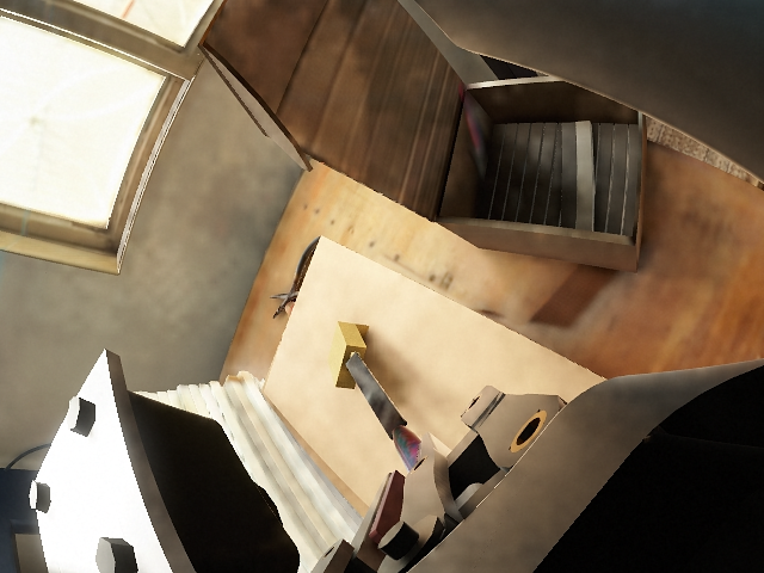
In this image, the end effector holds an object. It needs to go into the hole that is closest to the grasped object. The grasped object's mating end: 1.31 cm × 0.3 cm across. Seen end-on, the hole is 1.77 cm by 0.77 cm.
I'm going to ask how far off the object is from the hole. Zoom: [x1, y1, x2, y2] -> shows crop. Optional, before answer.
[300, 290, 420, 410]
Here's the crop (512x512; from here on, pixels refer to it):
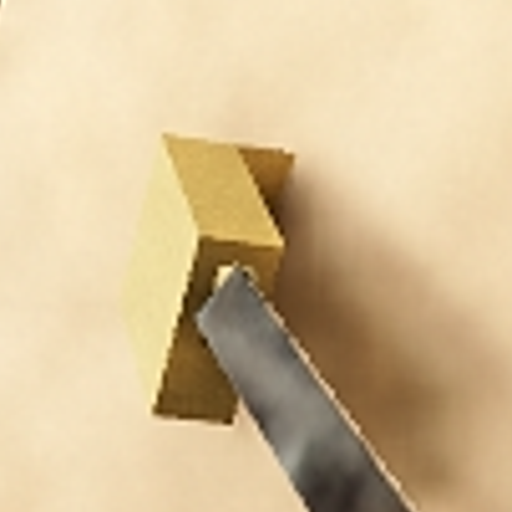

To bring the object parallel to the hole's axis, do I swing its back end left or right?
Left

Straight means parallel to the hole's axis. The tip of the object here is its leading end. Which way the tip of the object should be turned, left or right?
It should be turned to the right.

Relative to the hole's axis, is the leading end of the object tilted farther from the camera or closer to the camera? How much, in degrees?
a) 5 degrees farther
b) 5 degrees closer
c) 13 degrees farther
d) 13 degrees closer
a

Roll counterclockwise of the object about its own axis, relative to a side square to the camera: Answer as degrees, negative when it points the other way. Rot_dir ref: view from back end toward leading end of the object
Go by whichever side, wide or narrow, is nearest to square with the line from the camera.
22

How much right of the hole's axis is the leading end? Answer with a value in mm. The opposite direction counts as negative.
-0.6

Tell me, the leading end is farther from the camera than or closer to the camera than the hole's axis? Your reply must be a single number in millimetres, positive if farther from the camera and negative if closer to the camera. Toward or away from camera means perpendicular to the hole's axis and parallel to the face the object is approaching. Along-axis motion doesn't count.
-4.2

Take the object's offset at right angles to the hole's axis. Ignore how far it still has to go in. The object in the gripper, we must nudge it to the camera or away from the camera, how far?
Away from the camera, 4.2 mm.

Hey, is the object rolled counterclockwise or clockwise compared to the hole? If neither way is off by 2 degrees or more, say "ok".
Clockwise

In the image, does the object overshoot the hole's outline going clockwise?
Yes.
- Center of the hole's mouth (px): (228, 309)
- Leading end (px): (219, 294)
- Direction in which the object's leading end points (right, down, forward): [-0.32, -0.21, 0.92]
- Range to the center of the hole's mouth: 28.7 cm
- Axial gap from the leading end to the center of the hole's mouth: 0.9 mm
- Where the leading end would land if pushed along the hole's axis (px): (218, 291)
